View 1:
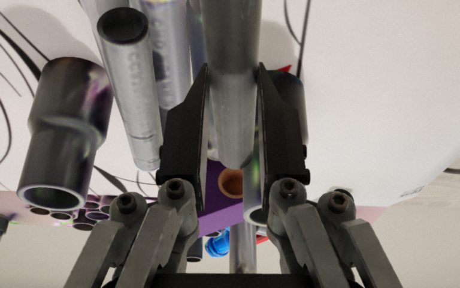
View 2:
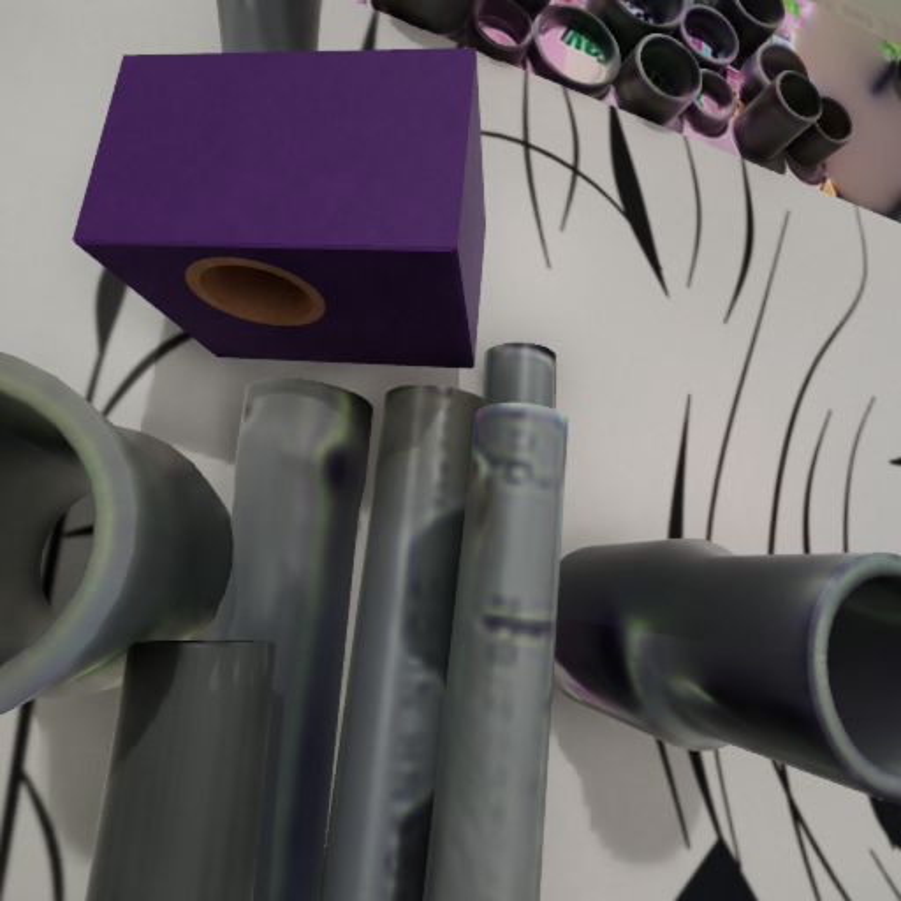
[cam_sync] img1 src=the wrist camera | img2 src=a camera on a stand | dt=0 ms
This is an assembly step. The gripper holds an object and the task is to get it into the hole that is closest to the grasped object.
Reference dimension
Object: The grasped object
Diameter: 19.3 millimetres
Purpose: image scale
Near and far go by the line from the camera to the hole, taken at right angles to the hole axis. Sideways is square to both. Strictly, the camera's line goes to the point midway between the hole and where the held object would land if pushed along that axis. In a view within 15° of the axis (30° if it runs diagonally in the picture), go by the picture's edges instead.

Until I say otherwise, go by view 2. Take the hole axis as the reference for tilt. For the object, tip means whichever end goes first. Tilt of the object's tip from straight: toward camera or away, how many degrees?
Away, 6°
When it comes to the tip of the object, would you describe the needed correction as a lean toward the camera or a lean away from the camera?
Toward
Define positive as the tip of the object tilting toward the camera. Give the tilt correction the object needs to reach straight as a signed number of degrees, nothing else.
6
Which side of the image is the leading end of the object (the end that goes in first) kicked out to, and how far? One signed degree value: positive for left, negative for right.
3°
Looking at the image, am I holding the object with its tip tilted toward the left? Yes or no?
Yes
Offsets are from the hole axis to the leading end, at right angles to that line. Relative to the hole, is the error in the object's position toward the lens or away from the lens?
Toward the lens
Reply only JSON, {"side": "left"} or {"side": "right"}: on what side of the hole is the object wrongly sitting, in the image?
{"side": "right"}
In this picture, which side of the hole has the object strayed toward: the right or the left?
It has strayed toward the right.
